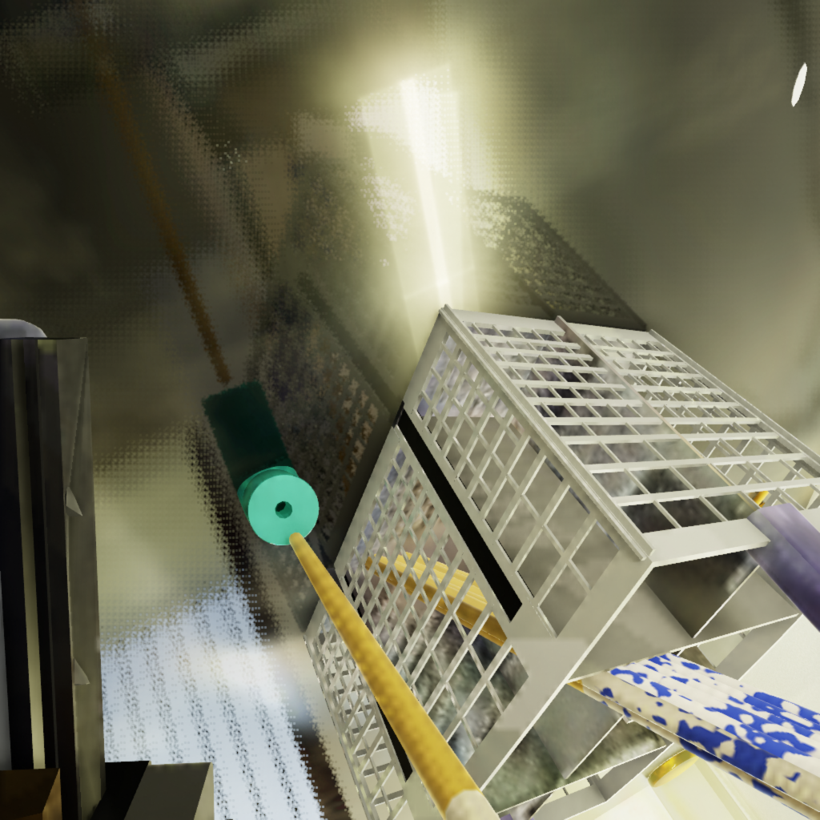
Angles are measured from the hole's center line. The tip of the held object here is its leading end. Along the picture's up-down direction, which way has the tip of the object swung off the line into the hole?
Upward
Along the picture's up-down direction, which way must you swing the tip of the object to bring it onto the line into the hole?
Downward
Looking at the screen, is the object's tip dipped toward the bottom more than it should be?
No
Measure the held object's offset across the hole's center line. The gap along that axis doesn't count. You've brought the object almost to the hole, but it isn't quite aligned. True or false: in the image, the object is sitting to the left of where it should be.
False
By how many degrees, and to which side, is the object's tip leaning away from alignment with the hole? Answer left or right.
4 degrees, left
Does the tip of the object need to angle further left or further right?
Further right
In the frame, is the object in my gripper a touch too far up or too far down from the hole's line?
down
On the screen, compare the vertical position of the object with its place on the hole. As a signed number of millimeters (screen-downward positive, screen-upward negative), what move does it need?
-9 mm
